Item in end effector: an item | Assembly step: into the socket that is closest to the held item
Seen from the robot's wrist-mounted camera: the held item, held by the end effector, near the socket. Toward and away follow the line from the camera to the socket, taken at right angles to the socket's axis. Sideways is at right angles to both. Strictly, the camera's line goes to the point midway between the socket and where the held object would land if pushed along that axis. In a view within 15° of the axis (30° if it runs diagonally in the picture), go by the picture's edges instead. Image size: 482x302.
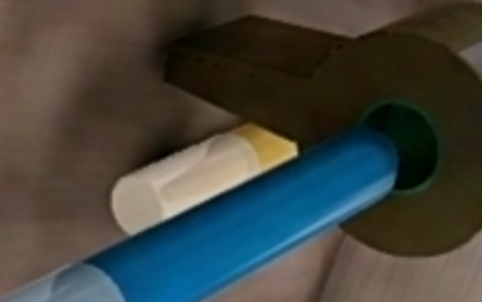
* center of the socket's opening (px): (397, 147)
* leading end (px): (371, 159)
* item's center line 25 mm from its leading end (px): (308, 192)
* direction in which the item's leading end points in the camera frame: [0.61, -0.25, 0.75]
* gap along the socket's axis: 2.8 mm
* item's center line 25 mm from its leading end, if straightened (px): (311, 192)
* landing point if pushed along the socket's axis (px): (378, 155)
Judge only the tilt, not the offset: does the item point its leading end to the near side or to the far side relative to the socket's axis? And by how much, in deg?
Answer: 1 degree to the near side
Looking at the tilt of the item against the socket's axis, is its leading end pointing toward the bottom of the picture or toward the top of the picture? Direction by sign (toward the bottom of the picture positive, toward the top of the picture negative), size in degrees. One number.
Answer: 1
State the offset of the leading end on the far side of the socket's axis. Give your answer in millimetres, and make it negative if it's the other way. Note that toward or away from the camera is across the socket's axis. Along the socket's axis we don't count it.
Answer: 4.7
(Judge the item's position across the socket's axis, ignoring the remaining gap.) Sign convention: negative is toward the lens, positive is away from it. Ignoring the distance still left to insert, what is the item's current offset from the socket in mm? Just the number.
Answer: 4.7
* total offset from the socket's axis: 4.7 mm
